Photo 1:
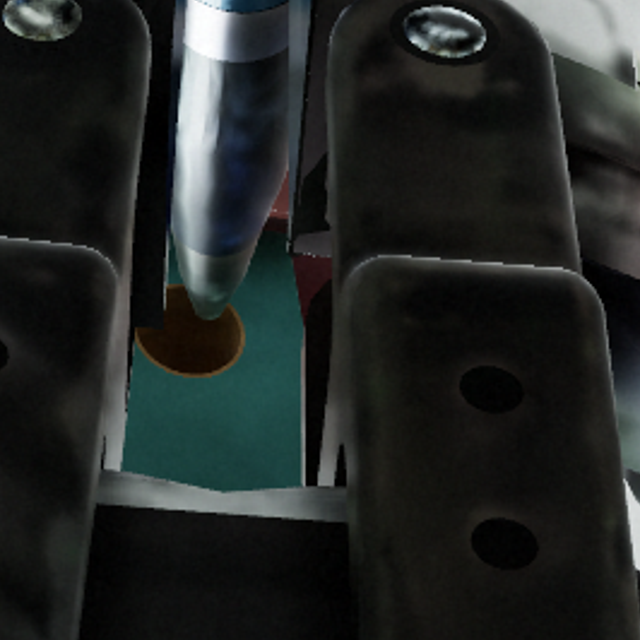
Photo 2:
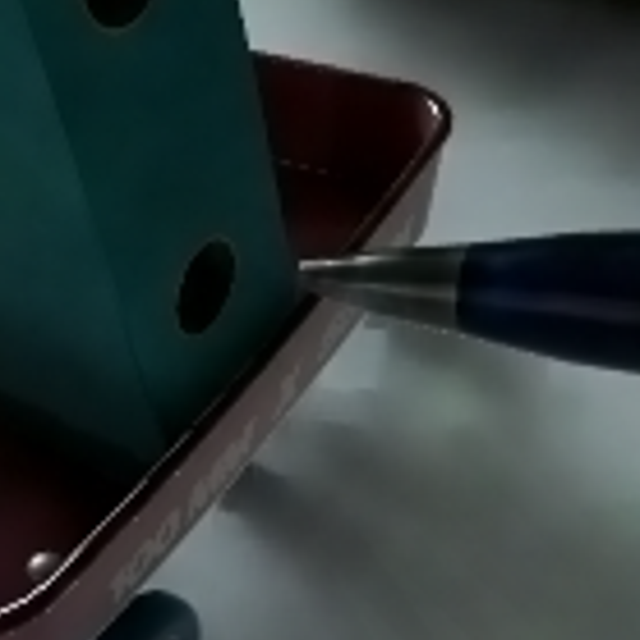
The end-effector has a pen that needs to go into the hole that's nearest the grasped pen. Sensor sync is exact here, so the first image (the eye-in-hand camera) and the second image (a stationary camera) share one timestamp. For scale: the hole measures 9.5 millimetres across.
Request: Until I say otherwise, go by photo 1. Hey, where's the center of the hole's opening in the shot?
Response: (188, 330)
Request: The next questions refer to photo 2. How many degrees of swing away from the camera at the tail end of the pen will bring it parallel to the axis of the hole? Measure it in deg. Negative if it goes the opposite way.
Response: -1
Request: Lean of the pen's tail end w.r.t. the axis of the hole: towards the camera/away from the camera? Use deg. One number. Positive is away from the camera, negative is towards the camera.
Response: 1
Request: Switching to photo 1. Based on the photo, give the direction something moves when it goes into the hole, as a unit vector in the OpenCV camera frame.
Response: [-0.14, 0.65, 0.75]
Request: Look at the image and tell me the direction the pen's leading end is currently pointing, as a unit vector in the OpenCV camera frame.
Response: [0.01, 0.56, 0.83]
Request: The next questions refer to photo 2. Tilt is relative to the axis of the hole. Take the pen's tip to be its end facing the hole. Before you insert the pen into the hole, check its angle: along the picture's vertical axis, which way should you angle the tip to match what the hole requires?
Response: Up
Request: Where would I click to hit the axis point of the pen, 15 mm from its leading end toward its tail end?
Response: (469, 289)
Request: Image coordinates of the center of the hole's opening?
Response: (206, 287)
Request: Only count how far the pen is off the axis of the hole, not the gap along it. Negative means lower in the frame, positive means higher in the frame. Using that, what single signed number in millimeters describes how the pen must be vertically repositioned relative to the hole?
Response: -3.9 mm
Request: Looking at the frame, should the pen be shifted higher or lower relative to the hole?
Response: Lower
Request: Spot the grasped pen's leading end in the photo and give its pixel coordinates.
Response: (302, 274)
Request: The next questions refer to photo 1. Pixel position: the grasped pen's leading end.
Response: (208, 307)
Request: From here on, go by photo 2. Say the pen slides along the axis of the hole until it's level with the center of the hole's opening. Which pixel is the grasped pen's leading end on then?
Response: (202, 241)
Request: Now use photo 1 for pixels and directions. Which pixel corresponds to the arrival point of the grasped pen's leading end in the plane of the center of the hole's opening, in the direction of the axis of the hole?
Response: (185, 379)
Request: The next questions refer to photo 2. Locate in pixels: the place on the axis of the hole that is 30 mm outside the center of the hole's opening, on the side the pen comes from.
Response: (503, 388)
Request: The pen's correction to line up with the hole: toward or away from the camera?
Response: Away
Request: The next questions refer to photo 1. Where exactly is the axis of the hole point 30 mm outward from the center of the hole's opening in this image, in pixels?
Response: (257, 115)
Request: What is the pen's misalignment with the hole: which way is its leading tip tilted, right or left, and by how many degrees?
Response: Right, 6 degrees
